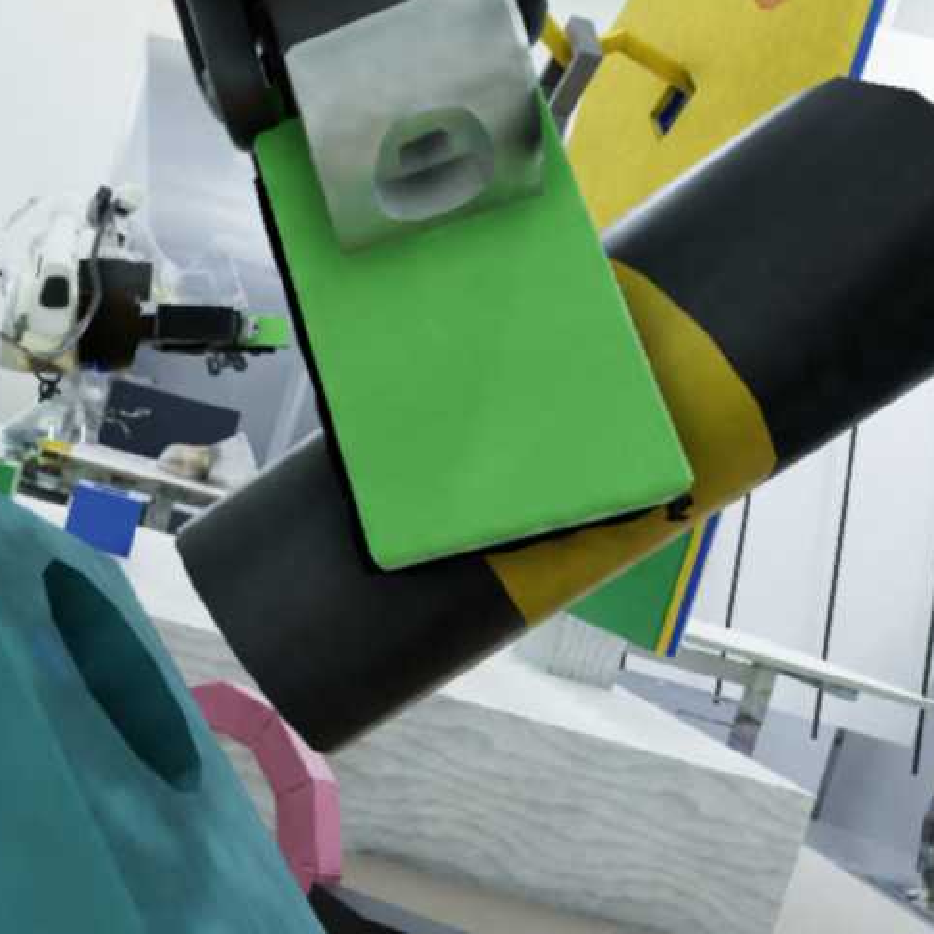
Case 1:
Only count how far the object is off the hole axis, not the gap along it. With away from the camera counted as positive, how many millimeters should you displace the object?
-1.8 mm
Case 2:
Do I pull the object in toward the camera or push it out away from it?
Pull it in toward the camera, 1.8 mm.
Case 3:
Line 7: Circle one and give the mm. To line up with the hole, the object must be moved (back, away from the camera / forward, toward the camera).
Forward, toward the camera, 1.8 mm
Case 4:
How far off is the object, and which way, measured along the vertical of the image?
4.2 mm toward the bottom
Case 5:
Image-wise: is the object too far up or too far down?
Too far down
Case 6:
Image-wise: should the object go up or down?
Up
